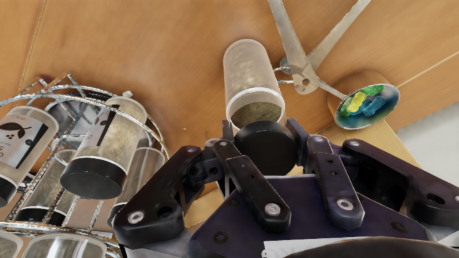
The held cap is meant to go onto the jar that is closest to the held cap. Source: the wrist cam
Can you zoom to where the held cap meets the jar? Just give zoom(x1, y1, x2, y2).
zoom(170, 60, 310, 200)
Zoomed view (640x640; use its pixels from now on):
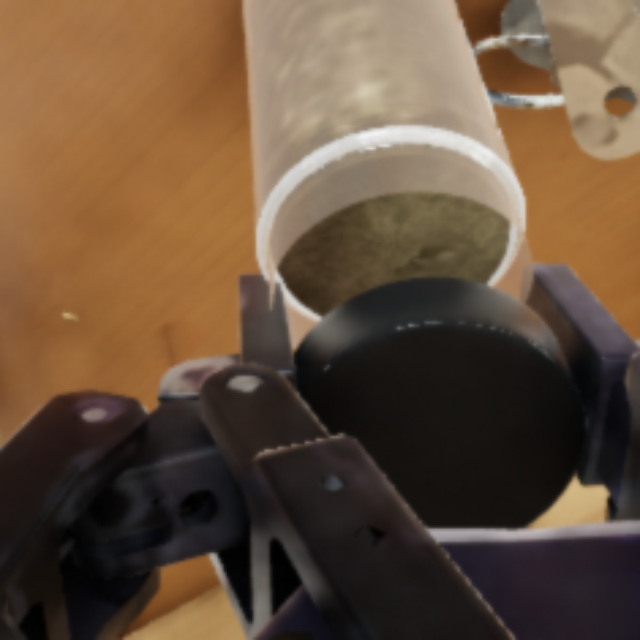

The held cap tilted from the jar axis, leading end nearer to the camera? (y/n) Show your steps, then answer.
If it were straight, the held cap would be seen about 53° from end-on
It's seen about 37° from end-on
Its rear end leans 53 - 37 = 16° nearer to the camera, so its leading end points further from the camera
Answer: No

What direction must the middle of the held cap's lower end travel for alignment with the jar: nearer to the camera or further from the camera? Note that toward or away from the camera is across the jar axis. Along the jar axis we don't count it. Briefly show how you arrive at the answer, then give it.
Leading end at (423, 399), jar at (392, 249)
Gap along the axis ≈ 18.4 mm
Pushed straight on, it lands at (406, 314)
Its miss has a component of 66.6 px further from the camera
Scale that way ≈ 4.23 px/mm
Offset = 66.6 / 4.23 = 15.7 mm
Answer: Nearer
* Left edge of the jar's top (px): (277, 272)
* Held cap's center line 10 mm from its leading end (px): (431, 439)
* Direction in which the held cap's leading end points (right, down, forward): [0.00, -0.52, 0.85]
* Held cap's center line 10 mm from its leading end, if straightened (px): (433, 452)
